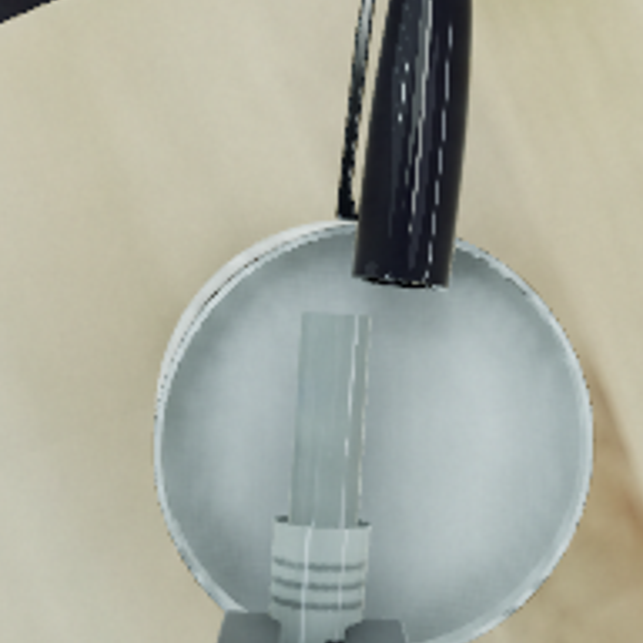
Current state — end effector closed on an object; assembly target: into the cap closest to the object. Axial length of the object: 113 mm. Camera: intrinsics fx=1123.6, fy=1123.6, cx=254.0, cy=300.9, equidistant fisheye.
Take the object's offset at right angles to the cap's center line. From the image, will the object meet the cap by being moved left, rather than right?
No

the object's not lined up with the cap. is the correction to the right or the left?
to the right

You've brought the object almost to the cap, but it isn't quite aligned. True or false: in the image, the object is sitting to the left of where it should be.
True

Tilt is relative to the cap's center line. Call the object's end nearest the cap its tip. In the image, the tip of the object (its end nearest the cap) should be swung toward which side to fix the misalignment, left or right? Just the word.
right

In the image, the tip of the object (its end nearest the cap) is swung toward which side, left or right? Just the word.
left

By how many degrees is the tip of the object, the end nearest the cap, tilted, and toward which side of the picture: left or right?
4° to the left
